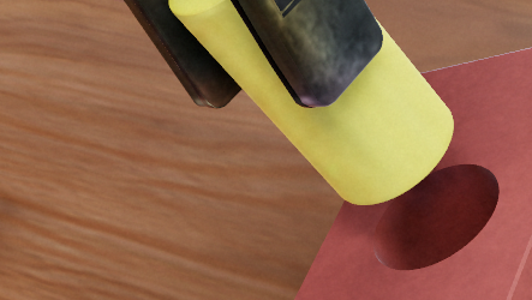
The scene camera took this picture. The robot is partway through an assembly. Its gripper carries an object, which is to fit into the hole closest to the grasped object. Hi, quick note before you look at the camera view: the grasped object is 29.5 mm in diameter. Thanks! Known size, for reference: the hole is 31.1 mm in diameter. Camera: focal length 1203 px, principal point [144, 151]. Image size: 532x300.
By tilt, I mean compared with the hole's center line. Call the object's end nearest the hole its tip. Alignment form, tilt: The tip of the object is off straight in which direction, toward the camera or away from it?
The tip is off straight by 3° away from the camera.
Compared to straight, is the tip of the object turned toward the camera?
No
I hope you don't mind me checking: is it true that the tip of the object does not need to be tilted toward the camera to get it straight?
No
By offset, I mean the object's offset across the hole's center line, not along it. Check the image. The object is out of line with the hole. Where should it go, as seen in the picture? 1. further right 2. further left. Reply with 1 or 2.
2
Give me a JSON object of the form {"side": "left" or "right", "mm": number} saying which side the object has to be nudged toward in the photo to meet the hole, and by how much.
{"side": "left", "mm": 2}
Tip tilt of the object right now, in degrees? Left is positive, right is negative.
-2°
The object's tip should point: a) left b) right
a
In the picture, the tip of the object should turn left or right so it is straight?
left
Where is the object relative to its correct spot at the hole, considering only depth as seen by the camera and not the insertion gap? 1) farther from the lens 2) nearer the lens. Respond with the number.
1
